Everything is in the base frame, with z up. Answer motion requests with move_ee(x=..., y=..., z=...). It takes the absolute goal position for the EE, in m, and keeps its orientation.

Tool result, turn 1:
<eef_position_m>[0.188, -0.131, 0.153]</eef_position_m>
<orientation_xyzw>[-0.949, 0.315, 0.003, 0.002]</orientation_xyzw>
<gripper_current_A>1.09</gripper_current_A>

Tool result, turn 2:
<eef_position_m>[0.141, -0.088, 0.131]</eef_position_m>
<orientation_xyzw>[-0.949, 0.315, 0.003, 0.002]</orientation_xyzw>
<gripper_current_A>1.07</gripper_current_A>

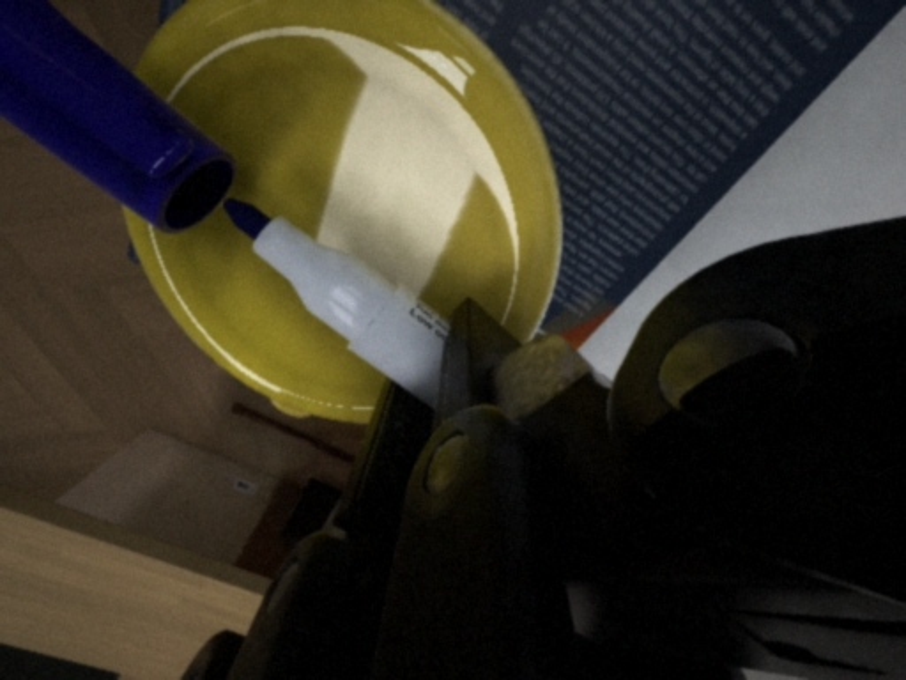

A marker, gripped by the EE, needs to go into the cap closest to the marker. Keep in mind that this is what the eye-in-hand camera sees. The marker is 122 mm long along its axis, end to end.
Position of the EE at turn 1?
[0.188, -0.131, 0.153]
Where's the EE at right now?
[0.141, -0.088, 0.131]
